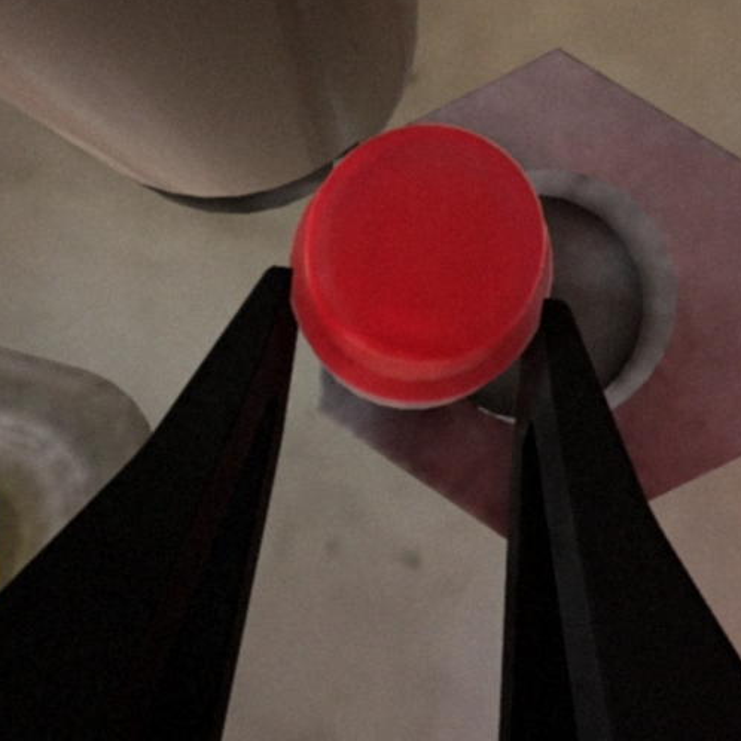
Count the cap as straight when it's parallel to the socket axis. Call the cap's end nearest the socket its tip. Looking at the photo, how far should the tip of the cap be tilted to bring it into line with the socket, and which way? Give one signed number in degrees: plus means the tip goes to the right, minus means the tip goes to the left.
2°

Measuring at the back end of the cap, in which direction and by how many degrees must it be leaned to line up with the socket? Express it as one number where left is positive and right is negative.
+2°

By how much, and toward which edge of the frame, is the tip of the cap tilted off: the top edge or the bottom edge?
6° toward the bottom edge

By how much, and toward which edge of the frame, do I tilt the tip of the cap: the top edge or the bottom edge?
6° toward the top edge

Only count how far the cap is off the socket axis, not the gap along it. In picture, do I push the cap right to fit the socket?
Yes
